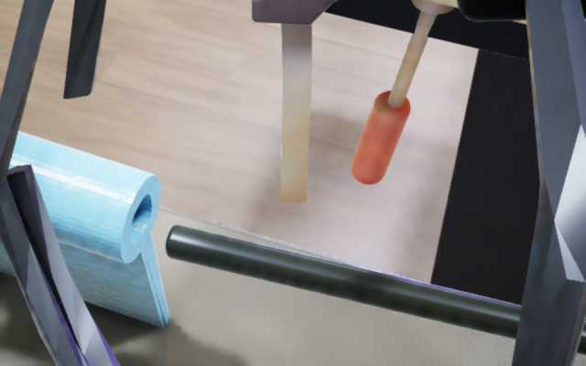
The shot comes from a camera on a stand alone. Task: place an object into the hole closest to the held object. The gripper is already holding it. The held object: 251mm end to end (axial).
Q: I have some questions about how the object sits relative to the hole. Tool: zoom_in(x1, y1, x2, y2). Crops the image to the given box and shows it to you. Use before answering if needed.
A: zoom_in(90, 130, 270, 310)
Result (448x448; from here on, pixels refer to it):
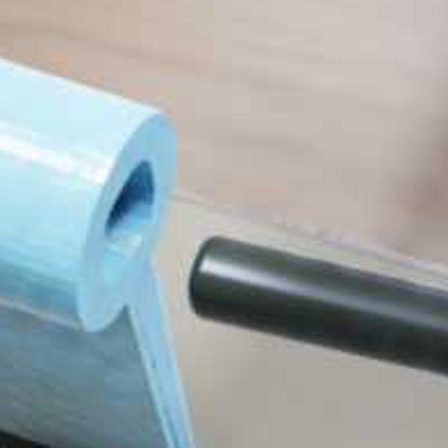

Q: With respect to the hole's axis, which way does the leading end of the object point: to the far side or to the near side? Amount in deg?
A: 3 deg to the near side

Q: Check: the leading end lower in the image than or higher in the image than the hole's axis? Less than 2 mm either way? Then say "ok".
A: lower

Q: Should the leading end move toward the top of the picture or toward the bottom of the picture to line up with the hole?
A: up

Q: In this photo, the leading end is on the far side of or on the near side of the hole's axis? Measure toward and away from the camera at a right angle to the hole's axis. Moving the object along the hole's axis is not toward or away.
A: far side

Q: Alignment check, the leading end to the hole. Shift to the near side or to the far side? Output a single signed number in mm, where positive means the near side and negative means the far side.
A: +4

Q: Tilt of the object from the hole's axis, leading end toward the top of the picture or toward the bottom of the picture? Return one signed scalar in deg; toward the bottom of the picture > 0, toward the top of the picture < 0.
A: +5

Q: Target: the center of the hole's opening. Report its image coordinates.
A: [127, 222]

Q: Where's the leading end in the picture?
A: [195, 273]

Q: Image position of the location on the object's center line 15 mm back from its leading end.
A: [340, 308]

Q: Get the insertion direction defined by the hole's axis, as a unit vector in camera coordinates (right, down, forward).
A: [-0.93, -0.29, 0.20]

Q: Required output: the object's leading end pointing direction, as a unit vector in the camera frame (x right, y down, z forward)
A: [-0.97, -0.22, 0.14]

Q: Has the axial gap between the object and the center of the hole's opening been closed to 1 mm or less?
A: no

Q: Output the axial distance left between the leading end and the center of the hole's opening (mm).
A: 7

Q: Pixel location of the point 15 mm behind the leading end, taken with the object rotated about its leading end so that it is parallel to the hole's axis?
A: [335, 320]

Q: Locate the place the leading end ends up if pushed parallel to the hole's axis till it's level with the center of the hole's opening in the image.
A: [129, 252]
